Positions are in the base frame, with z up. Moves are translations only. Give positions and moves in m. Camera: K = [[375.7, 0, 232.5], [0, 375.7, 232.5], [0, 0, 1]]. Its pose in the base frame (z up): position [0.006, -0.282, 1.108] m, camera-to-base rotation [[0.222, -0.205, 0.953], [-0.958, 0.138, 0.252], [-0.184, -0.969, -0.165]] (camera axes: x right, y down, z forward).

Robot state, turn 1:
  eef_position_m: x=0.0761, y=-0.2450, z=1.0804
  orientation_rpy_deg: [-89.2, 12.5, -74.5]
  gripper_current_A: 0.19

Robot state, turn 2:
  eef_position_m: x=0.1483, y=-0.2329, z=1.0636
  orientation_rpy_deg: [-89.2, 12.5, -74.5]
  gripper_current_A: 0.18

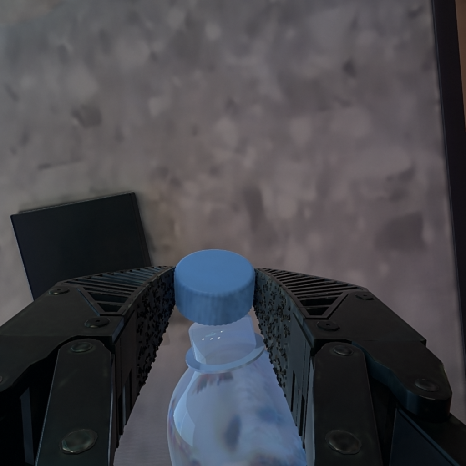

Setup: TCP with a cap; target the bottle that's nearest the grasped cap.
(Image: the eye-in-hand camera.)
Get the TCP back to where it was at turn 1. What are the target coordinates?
x=0.0761, y=-0.2450, z=1.0804

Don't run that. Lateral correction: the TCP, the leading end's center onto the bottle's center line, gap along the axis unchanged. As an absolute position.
x=0.1479, y=-0.2333, z=1.0636
